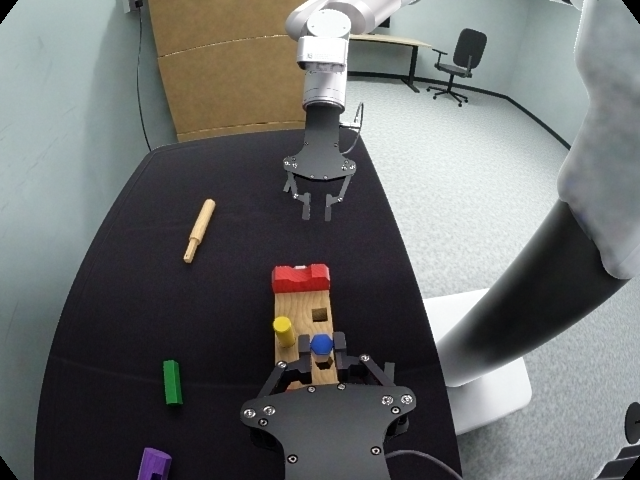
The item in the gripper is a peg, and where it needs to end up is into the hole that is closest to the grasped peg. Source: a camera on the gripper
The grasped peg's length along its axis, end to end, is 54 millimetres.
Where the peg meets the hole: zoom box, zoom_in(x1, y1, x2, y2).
zoom_in(270, 280, 370, 380)
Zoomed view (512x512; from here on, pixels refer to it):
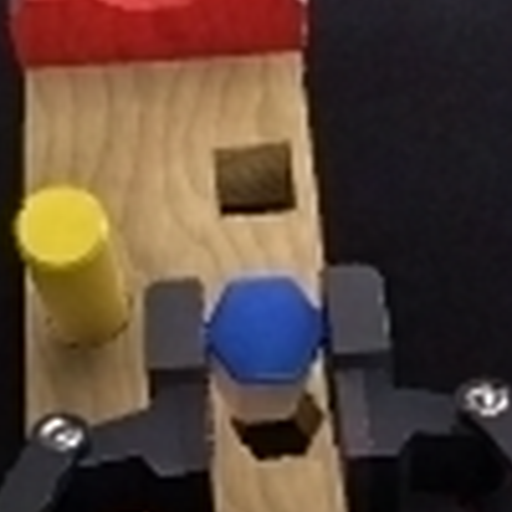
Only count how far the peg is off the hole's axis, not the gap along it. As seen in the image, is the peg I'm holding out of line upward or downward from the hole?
upward
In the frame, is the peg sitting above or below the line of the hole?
Above
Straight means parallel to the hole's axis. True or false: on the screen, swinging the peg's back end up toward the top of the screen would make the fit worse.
False
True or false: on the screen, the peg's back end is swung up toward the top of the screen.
False
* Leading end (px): (261, 379)
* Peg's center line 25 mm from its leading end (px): (262, 359)
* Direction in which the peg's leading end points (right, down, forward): [0.00, 0.53, 0.85]
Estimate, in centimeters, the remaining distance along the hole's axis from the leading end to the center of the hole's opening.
Unclear from nearly end-on: about 0.1 to 2.7 cm. A side view would settle it.
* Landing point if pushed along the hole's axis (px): (260, 409)
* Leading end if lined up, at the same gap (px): (279, 389)
